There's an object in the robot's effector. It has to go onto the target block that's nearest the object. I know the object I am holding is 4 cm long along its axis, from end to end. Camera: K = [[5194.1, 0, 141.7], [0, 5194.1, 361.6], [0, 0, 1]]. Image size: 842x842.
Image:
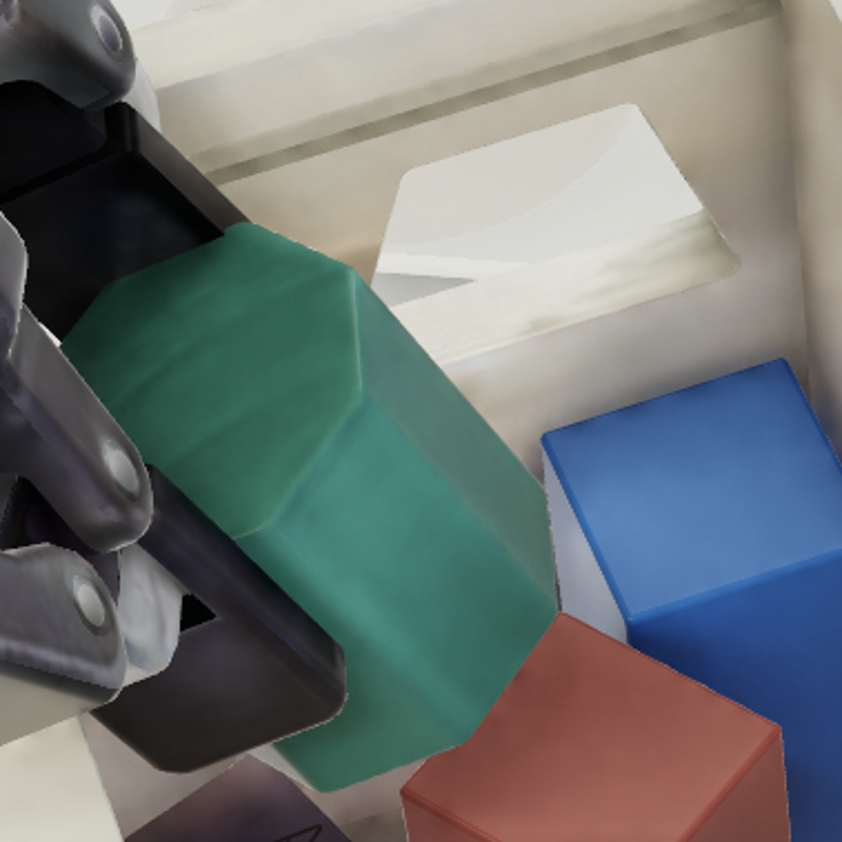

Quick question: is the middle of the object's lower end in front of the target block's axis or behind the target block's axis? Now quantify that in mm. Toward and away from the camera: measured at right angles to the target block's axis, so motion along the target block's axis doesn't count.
8.6 mm in front

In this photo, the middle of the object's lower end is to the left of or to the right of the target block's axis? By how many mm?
18.6 mm left

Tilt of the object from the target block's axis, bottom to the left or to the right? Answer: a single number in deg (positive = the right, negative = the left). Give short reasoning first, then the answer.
Bottom at (384, 615)
30 mm back along its center line: (233, 453)
If it were straight, that would be at (350, 419)
The difference has a component of 121.5 px to the left
At about 10.52 px/mm, that's 121.5 / 10.52 = 11.5 mm
Its tail end leans asin(11.5 / 30) = 23° that way, so its bottom points to the right
So: +23
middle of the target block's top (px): (589, 756)
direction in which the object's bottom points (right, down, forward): [0.51, 0.55, 0.66]
